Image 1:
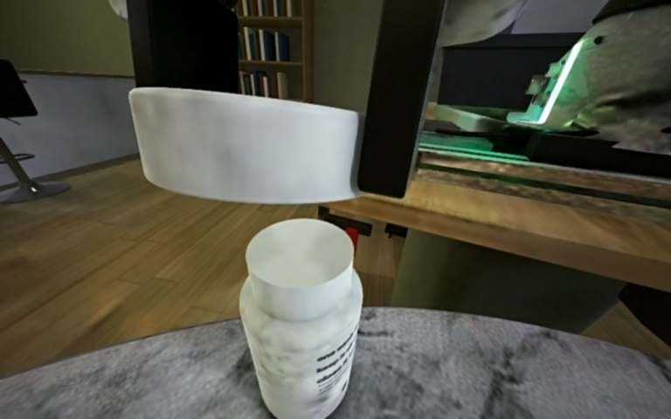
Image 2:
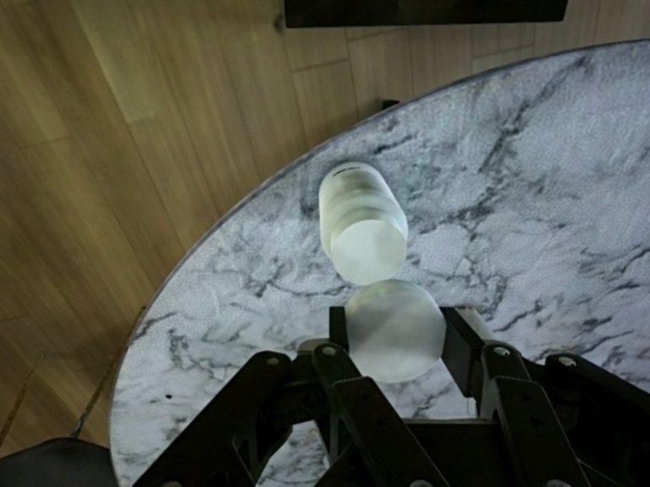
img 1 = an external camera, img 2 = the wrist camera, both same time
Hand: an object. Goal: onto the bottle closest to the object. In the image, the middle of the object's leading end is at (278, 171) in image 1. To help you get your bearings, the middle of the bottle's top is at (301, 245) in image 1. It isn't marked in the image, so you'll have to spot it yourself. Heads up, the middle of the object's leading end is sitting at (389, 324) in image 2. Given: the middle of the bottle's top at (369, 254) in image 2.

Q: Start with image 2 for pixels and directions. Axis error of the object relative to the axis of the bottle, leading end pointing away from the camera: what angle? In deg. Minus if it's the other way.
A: 9
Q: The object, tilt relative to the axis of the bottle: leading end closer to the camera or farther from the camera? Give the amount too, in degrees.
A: Farther, 9 degrees
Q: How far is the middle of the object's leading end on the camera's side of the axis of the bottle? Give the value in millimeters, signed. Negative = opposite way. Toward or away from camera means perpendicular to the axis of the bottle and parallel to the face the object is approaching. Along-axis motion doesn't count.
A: -18
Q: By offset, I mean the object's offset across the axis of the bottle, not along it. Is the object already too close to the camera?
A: No
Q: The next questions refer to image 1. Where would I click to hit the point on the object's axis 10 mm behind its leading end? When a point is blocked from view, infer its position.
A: (279, 125)
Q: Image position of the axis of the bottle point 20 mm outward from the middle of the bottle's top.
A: (300, 199)
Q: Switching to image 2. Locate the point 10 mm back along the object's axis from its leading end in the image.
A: (393, 336)
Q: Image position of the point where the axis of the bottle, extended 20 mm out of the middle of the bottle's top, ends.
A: (375, 274)
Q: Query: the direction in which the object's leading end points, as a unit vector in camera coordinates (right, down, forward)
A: [-0.02, -0.32, 0.95]
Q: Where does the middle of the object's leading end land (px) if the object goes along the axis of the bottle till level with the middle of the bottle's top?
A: (376, 280)
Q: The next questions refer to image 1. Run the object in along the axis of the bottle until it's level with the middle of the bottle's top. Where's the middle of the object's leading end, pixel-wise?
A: (287, 281)
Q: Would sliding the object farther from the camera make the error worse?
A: No
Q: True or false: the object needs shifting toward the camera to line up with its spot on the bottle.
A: False
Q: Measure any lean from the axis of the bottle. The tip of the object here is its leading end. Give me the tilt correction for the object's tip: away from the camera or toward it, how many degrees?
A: Away from the camera, 8°
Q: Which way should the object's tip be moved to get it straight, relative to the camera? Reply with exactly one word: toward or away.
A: away
